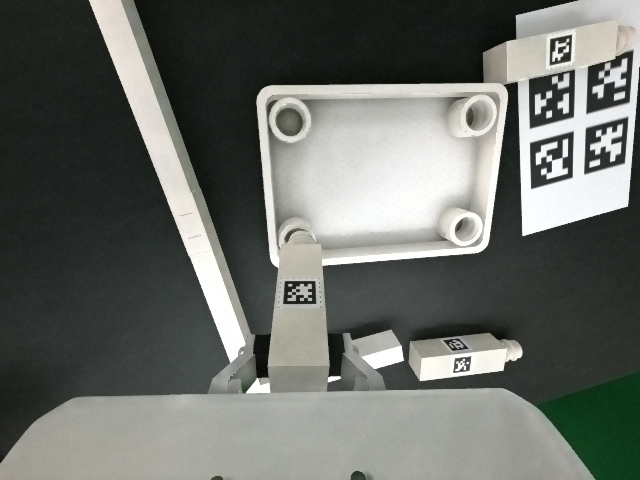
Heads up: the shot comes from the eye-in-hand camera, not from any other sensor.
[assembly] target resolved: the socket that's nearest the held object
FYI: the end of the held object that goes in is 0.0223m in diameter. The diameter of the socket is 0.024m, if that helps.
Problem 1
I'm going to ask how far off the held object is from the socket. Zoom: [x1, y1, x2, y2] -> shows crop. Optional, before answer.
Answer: [240, 200, 350, 310]
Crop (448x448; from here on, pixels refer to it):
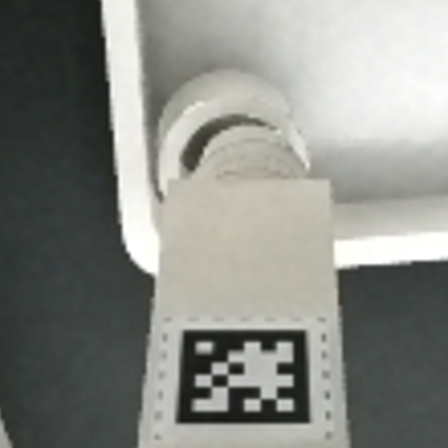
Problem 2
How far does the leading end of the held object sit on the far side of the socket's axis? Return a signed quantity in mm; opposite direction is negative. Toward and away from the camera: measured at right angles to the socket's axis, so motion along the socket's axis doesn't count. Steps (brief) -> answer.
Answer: Leading end at [249, 162], socket at [236, 168]
Gap along the axis ≈ 8.7 mm
Pushed straight in, it lands at [246, 151]
Its miss has a component of 14.7 px to the near side
Scale that way ≈ 4.44 px/mm
Offset = 14.7 / 4.44 = 3.3 mm
Answer: -3.3
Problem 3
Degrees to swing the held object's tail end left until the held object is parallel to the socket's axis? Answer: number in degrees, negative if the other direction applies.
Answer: -9
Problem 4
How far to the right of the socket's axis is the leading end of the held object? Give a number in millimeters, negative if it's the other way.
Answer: 3.2
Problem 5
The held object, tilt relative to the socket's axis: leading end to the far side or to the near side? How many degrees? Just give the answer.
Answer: Near side, 18 degrees
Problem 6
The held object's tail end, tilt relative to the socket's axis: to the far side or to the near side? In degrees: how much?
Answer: Far side, 18 degrees
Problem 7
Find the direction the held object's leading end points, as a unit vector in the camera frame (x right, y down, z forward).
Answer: [-0.04, -0.58, 0.81]
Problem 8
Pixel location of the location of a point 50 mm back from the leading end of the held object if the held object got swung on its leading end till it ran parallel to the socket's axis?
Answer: [271, 245]
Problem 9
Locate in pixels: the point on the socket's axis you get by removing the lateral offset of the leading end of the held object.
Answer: [238, 180]
